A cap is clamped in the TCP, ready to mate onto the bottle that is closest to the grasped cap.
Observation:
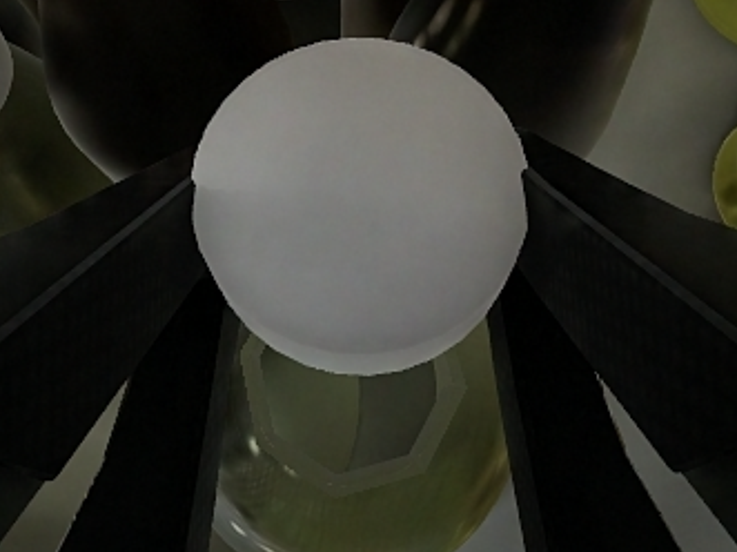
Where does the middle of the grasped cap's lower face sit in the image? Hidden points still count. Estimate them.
[360, 220]
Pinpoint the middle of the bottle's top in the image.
[352, 370]
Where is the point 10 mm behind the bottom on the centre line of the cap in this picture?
[360, 178]
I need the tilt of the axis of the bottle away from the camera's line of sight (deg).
2.1°
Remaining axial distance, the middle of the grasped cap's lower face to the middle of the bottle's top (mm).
Can't tell exactly from nearly end-on: about 6 to 17 mm. A look from the side would help.
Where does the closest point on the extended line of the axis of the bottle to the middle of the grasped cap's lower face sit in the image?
[355, 366]
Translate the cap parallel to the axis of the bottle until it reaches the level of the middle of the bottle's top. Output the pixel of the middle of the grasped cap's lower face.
[356, 244]
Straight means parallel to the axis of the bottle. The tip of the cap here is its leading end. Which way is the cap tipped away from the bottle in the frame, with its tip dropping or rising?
dropping
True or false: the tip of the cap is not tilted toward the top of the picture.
True
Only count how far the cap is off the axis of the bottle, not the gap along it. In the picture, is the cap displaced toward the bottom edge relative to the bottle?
No
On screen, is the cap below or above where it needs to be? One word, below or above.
above
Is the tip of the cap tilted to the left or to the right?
The tip is tilted to the right.
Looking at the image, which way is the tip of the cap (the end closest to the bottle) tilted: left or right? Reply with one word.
right
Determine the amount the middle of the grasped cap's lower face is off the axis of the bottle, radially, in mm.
14 mm
